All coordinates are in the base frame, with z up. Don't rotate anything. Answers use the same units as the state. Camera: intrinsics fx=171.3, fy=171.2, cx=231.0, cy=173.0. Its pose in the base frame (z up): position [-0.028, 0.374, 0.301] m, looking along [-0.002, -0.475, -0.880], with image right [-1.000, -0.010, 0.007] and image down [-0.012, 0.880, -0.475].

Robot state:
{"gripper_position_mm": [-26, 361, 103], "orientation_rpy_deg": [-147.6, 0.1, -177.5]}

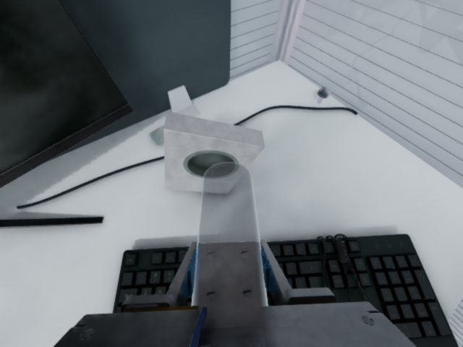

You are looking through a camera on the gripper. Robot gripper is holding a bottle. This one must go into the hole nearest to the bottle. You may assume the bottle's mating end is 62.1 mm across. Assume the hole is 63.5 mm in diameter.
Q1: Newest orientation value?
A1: [-147.6, 0.1, -177.5]
